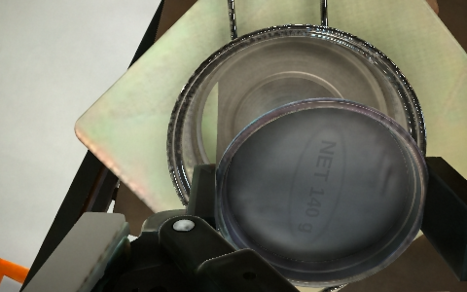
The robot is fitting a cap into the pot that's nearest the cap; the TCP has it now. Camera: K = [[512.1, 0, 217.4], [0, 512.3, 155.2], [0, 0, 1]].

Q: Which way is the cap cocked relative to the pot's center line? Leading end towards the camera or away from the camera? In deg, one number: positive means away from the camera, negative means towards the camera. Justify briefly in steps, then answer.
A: If it were straight, the cap would be seen about 25° from end-on
It's seen about 29° from end-on
Its rear end leans 29 - 25 = 4° away from the camera, so its leading end points towards the camera
=> -4
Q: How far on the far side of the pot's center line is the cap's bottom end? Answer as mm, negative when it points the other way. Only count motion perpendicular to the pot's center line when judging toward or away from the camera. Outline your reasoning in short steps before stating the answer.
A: Leading end at (316, 188), pot at (292, 155)
Gap along the axis ≈ 33.9 mm
Pushed straight in, it lands at (309, 151)
Its miss has a component of 1.2 px towards the camera
Scale that way ≈ 2.4 px/mm
Offset = 1.2 / 2.4 = 0.5 mm
=> -0.5
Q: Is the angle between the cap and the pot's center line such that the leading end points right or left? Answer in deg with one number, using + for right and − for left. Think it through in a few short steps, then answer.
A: Leading end at (316, 188)
10 mm back along its center line: (319, 203)
If it were straight, that would be at (318, 202)
The difference has a component of 0.6 px right
At about 3.3 px/mm, that's 0.6 / 3.3 = 0.2 mm
Its rear end leans asin(0.2 / 10) = 1° that way, so its leading end points left
=> -1
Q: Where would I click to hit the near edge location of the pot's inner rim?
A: (273, 30)
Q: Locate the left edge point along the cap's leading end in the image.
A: (227, 201)
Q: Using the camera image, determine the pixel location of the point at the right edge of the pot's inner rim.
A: (421, 136)
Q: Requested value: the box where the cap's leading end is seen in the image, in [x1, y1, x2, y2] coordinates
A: [226, 102, 408, 262]
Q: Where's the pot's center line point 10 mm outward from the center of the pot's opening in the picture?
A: (293, 164)
